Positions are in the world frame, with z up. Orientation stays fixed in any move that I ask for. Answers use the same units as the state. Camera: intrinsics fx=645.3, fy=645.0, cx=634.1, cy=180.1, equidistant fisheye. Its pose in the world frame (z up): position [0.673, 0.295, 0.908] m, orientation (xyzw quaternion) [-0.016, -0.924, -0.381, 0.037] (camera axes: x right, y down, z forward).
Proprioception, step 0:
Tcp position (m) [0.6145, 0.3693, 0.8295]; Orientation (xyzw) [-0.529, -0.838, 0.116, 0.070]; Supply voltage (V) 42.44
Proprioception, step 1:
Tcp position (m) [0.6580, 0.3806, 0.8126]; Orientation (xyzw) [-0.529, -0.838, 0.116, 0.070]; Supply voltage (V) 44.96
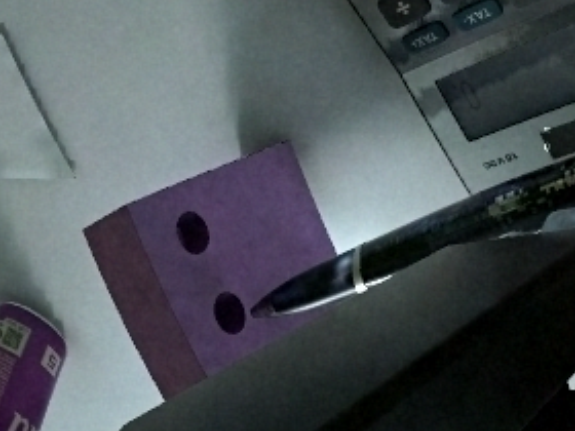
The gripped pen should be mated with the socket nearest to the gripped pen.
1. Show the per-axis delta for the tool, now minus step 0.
[0.0435, 0.0113, -0.0169]
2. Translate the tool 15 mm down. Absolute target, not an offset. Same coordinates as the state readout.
[0.6580, 0.3806, 0.7976]
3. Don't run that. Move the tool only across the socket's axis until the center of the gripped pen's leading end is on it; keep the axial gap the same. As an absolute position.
[0.6584, 0.3795, 0.8110]
